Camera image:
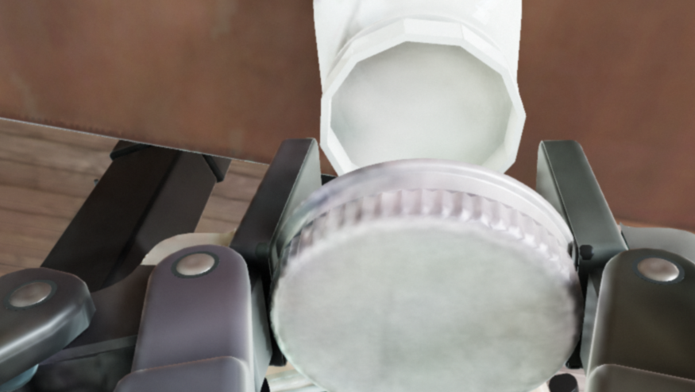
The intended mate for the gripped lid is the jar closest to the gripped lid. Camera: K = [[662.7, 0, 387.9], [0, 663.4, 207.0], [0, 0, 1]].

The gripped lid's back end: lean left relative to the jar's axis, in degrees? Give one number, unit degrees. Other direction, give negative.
1

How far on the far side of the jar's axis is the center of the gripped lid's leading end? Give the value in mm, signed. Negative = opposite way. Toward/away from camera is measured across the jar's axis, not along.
4

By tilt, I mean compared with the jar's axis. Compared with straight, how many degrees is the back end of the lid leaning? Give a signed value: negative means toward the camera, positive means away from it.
+4°

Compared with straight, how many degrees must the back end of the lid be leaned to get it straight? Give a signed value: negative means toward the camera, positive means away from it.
-4°

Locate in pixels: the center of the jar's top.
(421, 131)

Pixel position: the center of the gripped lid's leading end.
(423, 277)

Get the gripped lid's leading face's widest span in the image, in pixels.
305 px

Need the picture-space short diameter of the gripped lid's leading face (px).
212 px

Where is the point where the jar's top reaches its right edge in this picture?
(524, 126)

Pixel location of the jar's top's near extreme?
(417, 33)

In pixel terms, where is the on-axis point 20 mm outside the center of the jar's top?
(423, 194)

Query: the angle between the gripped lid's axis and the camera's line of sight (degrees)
47°

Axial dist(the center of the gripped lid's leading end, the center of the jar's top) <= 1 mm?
No

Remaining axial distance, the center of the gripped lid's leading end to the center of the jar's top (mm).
36 mm

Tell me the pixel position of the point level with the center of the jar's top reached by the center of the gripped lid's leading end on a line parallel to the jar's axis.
(419, 148)
